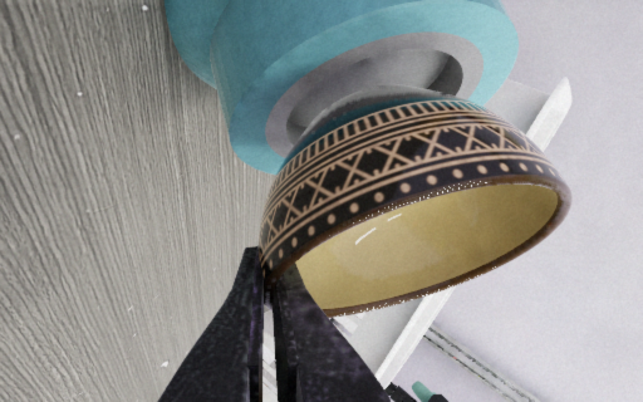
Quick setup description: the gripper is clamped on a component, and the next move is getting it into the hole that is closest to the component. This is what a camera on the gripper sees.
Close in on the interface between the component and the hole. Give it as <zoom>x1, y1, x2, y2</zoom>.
<zoom>170, 0, 550, 380</zoom>
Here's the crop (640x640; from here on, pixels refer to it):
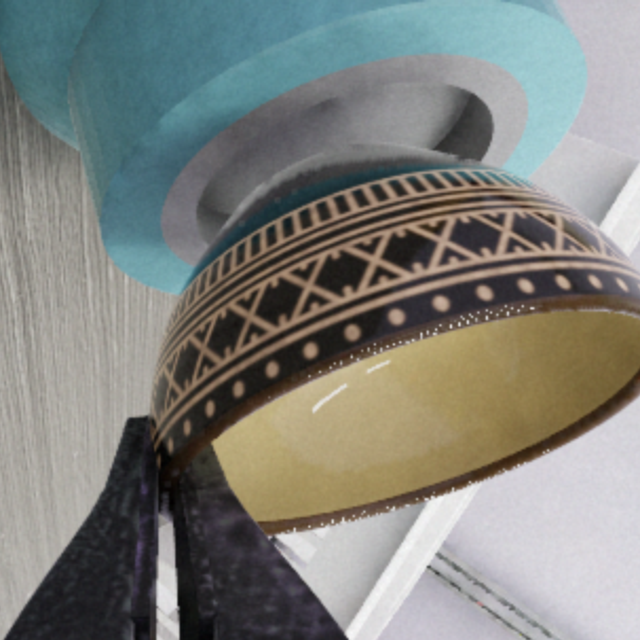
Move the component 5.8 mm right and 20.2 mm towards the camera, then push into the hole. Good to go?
No. That move goes the wrong way. Tilt the component's rear end 6° away from the camera, pivoting on its leading end. Move the component 5.8 mm right and 20.2 mm away from the camera. Then guide it straight in.
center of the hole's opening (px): (344, 184)
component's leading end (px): (331, 215)
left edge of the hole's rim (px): (202, 239)
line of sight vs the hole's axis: 63°
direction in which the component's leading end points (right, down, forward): [-0.26, -0.86, 0.44]
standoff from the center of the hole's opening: 17.1 mm
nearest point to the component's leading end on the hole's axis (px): (365, 239)
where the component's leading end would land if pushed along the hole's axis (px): (311, 157)
